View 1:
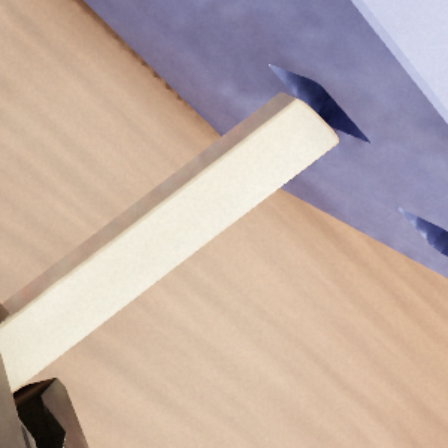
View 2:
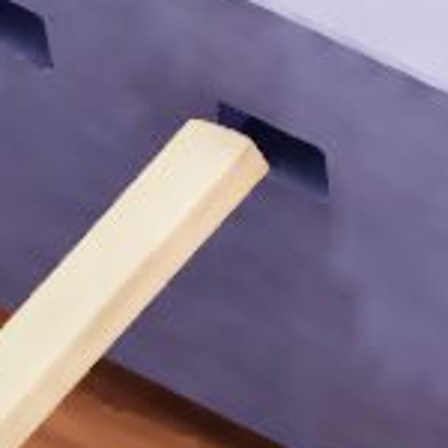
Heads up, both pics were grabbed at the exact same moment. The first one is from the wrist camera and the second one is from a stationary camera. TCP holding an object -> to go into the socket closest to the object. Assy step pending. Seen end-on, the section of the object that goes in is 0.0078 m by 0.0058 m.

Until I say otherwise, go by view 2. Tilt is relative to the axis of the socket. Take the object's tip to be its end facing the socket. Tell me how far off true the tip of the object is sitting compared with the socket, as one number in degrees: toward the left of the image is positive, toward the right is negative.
-6°

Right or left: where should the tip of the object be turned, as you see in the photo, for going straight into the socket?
left

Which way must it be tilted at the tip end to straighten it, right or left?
left

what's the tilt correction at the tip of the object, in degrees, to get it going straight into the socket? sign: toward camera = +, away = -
-11°

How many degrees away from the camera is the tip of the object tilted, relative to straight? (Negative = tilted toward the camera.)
-11°

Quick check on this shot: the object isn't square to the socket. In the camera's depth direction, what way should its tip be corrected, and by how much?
Away from the camera, 11°

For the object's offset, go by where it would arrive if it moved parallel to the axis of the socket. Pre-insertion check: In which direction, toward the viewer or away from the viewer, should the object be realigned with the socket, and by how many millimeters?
Away from the viewer, 2.6 mm

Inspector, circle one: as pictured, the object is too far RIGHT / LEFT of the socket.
Left
